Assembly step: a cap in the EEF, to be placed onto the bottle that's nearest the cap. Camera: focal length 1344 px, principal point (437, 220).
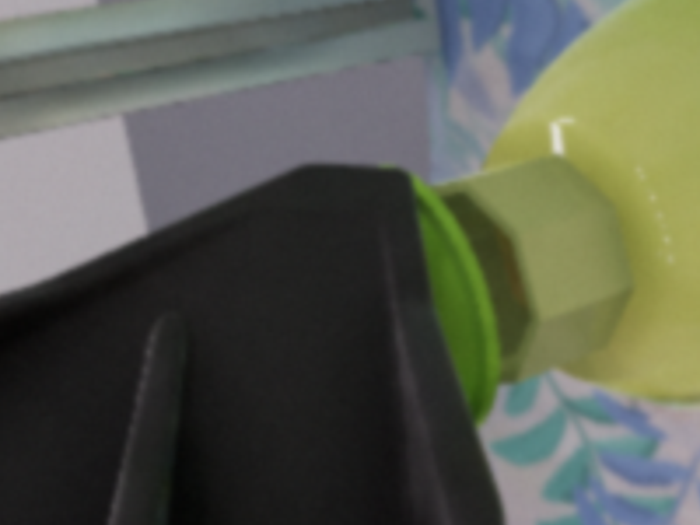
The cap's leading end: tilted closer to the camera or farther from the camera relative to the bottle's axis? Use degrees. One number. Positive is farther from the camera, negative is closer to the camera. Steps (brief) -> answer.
If it were straight, the cap would be seen about 57° from end-on
It's seen about 62° from end-on
Its rear end leans 62 - 57 = 5° farther from the camera, so its leading end points closer to the camera
=> -5

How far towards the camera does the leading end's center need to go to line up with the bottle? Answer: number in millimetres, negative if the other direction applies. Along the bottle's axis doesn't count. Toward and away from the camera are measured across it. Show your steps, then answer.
Leading end at (415, 301), bottle at (464, 284)
Gap along the axis ≈ 7.6 mm
Pushed straight on, it lands at (465, 284)
Its miss has a component of 0.7 px closer to the camera
Scale that way ≈ 4.83 px/mm
Offset = 0.7 / 4.83 = 0.1 mm
=> -0.1

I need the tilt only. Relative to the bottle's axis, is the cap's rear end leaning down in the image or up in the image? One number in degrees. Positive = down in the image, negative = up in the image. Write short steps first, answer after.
Leading end at (415, 301)
10 mm back along its center line: (342, 326)
If it were straight, that would be at (345, 324)
The difference has a component of 1.0 px down in the image
At about 8.84 px/mm, that's 1.0 / 8.84 = 0.1 mm
Its rear end leans asin(0.1 / 10) = 1° that way, so its leading end points up in the image
=> 1

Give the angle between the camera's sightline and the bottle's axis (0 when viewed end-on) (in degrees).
54

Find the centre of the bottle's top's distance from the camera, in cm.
16.2 cm

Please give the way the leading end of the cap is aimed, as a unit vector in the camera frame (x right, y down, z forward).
[0.83, -0.26, 0.50]

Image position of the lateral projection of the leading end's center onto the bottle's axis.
(415, 300)
